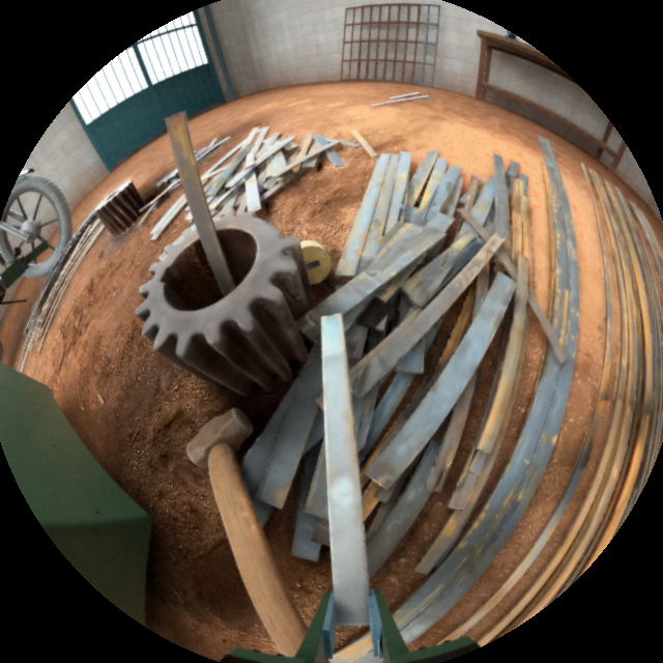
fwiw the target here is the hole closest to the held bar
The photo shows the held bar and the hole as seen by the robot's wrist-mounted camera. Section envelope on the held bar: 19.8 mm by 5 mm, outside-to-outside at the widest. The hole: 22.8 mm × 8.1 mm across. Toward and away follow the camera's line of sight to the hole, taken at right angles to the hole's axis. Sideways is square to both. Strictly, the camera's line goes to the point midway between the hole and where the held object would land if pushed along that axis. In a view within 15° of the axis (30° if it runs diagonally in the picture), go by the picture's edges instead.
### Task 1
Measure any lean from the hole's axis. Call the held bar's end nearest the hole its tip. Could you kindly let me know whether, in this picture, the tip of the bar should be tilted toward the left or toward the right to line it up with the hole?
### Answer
The tip should be tilted toward the left.
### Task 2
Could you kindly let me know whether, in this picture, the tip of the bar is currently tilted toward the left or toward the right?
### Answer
The tip is tilted toward the right.
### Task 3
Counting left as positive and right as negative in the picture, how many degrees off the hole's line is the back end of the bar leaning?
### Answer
13°
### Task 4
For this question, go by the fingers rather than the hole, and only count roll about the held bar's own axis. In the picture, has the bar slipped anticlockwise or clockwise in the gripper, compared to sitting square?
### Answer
anticlockwise
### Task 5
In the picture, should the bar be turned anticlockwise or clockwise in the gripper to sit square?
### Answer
clockwise
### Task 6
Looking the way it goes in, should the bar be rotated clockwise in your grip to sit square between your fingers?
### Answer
Yes
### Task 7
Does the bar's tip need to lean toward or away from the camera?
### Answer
It needs to lean away from the camera.
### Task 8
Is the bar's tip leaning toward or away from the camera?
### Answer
It's leaning toward the camera.
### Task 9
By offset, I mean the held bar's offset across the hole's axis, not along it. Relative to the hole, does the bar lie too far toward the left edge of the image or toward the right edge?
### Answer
It lies too far toward the left edge.
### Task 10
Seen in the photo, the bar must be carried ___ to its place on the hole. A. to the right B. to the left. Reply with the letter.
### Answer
A
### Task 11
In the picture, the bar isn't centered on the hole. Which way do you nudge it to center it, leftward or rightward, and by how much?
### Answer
Rightward, 2.2 mm
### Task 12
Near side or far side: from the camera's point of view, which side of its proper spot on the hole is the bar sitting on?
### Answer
Far side
